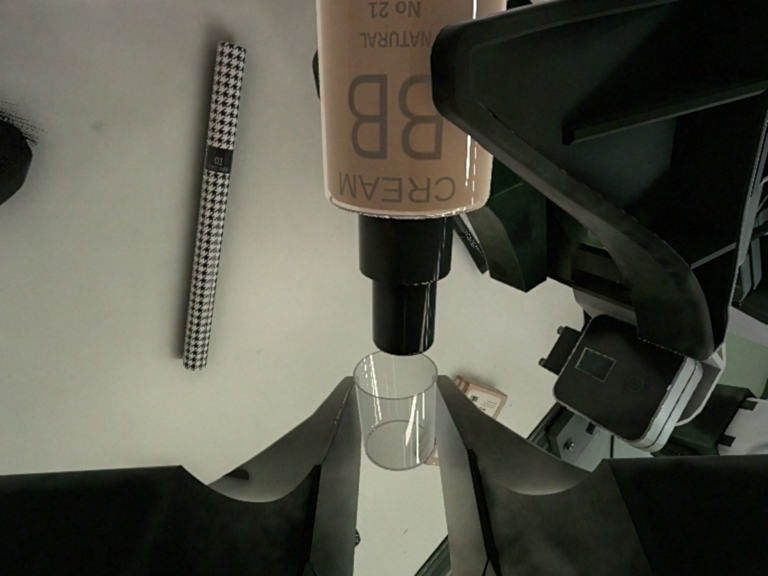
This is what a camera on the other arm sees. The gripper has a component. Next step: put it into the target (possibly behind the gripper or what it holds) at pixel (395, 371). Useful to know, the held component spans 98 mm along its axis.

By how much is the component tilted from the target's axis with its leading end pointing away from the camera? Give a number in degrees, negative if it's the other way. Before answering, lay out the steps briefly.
If it were straight, the component would be seen about 57° from end-on
It's seen about 61° from end-on
Its back end leans 61 - 57 = 4° away from the camera, so its leading end points towards the camera
So: -4
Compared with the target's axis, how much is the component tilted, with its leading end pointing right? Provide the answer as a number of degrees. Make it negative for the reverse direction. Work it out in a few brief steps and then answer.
Leading end at (403, 342)
50 mm back along its center line: (407, 144)
If it were straight, that would be at (395, 146)
The difference has a component of 12.4 px right
At about 4.58 px/mm, that's 12.4 / 4.58 = 2.7 mm
Its back end leans asin(2.7 / 50) = 3° that way, so its leading end points left
So: -3
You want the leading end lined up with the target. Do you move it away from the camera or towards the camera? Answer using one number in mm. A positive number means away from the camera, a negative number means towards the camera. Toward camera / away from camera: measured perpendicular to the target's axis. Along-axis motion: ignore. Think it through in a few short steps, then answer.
Leading end at (403, 342), target at (395, 371)
Gap along the axis ≈ 7.9 mm
Pushed straight in, it lands at (404, 367)
Its miss has a component of 3.8 px away from the camera
Scale that way ≈ 2.23 px/mm
Offset = 3.8 / 2.23 = 1.7 mm
So: -1.7
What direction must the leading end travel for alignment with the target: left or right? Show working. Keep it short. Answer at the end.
Leading end at (403, 342), target at (395, 371)
Gap along the axis ≈ 7.9 mm
Pushed straight in, it lands at (404, 367)
Its miss has a component of 8.9 px right
Scale that way ≈ 3.73 px/mm
Offset = 8.9 / 3.73 = 2.4 mm
So: left
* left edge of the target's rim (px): (354, 373)
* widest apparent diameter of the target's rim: 81 px
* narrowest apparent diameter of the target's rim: 48 px
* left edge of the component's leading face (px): (372, 342)
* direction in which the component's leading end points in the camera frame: [0.00, 0.92, 0.39]
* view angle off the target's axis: 54°
